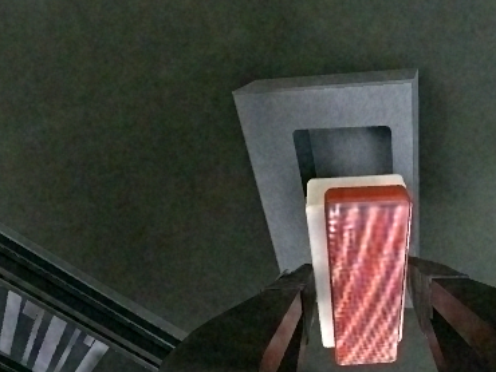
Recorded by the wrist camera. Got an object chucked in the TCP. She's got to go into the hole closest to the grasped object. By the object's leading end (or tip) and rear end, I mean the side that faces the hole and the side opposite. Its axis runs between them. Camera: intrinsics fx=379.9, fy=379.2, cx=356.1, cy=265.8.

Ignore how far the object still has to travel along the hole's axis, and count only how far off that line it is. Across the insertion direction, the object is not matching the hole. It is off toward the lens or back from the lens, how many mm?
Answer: Back from the lens, 10 mm.
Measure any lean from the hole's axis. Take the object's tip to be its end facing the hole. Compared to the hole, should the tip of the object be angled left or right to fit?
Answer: Right.
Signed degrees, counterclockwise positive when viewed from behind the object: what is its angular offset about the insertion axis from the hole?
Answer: -5
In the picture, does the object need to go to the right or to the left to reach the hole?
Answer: It needs to go to the left.
